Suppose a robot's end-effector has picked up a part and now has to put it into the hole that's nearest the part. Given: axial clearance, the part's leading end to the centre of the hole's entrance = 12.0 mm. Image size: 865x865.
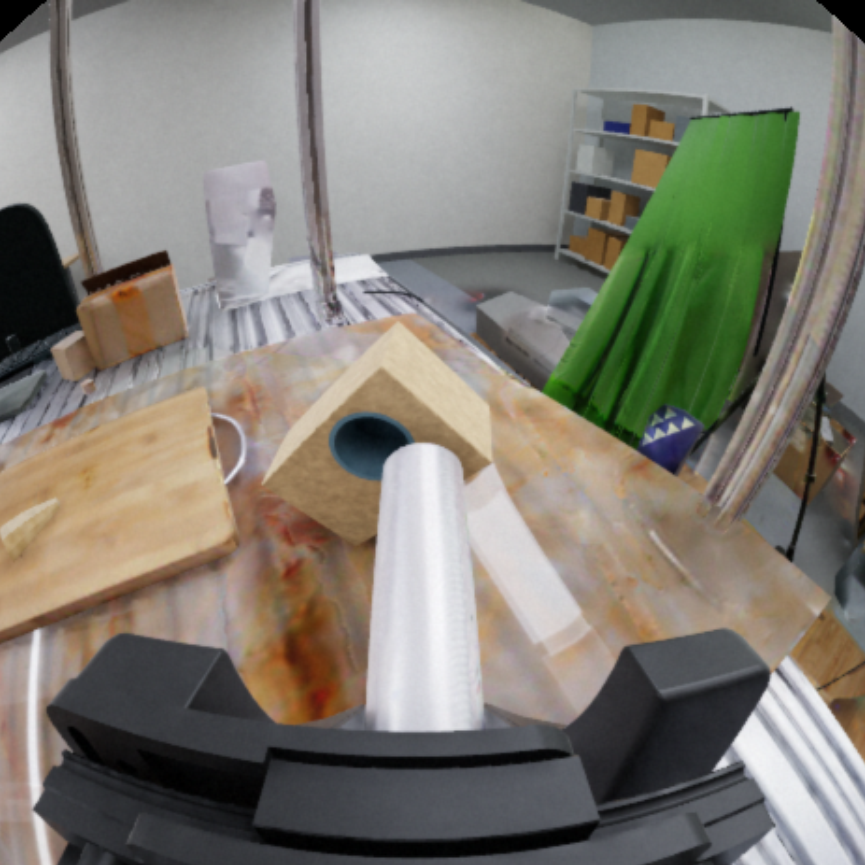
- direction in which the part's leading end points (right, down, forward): [-0.02, -0.71, 0.71]
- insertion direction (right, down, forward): [0.08, -0.69, 0.72]
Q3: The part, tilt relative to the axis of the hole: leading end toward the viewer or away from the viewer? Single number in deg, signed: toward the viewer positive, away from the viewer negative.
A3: 0
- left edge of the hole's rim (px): (334, 440)
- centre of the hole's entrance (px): (371, 448)
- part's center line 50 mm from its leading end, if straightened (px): (412, 550)
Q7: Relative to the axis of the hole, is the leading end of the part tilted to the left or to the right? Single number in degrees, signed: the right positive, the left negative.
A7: -6
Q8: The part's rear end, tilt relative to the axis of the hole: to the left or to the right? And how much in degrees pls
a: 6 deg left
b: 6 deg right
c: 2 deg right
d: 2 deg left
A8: b
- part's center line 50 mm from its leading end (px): (423, 552)
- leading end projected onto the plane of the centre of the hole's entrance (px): (424, 456)
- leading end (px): (422, 472)
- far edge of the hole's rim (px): (367, 475)
